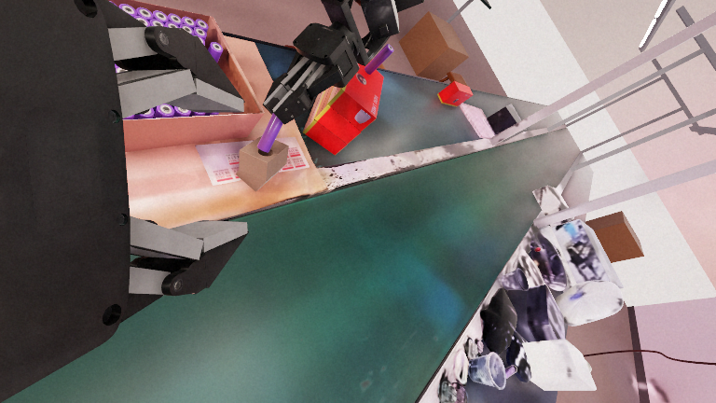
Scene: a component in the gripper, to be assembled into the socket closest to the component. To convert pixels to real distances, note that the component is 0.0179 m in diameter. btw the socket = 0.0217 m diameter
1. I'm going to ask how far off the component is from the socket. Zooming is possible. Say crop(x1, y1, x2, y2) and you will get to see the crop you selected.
crop(240, 80, 340, 180)
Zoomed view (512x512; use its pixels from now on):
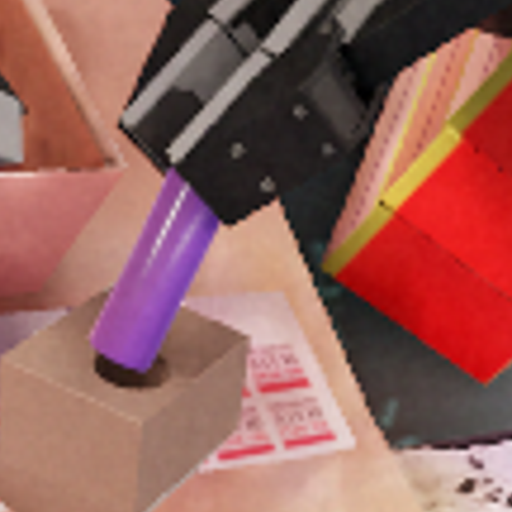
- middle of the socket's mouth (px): (132, 367)
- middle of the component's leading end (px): (118, 356)
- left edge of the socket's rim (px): (92, 363)
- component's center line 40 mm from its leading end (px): (180, 229)
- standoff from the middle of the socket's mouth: 5.4 mm
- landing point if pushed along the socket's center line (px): (117, 372)
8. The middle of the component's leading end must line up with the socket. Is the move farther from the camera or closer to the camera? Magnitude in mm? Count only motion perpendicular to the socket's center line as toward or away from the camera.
Can't tell exactly from this view: somewhere between 0.0 mm and 11.0 mm farther. I'd look again from closer, or from another side.
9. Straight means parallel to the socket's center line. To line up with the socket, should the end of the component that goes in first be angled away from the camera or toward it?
away
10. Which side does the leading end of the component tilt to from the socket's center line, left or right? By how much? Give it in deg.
left, 20 deg
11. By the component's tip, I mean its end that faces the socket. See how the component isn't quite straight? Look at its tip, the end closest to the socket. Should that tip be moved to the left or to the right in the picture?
Right
